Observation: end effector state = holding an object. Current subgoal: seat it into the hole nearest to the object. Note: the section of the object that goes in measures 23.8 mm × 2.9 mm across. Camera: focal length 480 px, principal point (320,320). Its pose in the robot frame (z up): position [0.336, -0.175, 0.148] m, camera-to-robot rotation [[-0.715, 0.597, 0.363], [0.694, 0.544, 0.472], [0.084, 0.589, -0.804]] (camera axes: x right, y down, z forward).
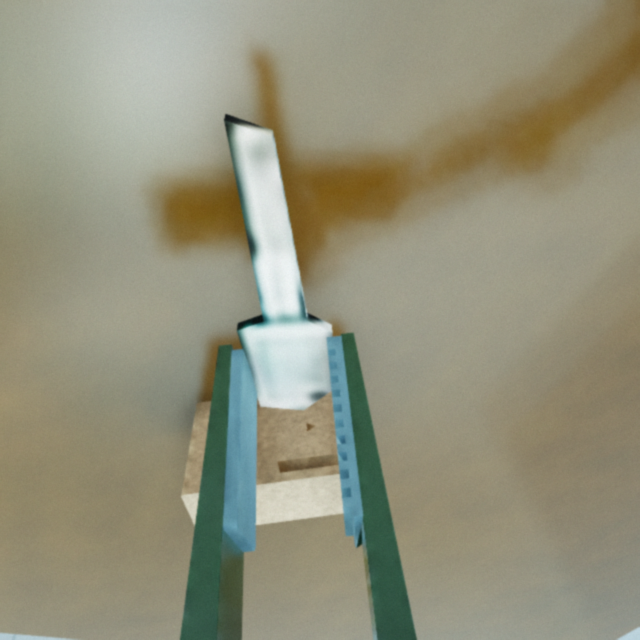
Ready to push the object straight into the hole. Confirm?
No. Swing the object's tail end 8° away from the camera, pivoting on its leading end. Twist it 3° counterclockwise, as seen from its tail end. Move the object 1.5 mm right and 2.8 mm away from the camera. Then push it straight in.
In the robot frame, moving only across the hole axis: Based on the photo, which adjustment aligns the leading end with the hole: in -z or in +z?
-z
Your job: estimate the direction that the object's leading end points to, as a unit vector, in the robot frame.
[0.62, 0.77, -0.14]
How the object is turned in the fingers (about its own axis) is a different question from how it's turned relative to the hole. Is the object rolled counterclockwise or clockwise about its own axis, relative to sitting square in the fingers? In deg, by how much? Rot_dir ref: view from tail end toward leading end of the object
1° clockwise
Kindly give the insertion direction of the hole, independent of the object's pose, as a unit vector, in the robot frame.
[0.62, 0.78, 0.00]
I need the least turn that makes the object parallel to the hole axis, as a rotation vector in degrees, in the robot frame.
[6, -5, 0]
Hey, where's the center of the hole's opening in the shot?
(312,462)
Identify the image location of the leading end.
(298,406)
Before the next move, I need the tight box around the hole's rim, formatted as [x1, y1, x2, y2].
[277, 452, 349, 473]
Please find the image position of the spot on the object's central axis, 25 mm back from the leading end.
(288,355)
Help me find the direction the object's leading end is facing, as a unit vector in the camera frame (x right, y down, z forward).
[0.08, 0.71, 0.70]
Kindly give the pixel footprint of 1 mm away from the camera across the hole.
2.3
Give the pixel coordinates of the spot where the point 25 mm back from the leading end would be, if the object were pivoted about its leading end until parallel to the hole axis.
(287,346)
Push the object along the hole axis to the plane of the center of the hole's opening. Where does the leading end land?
(309,469)
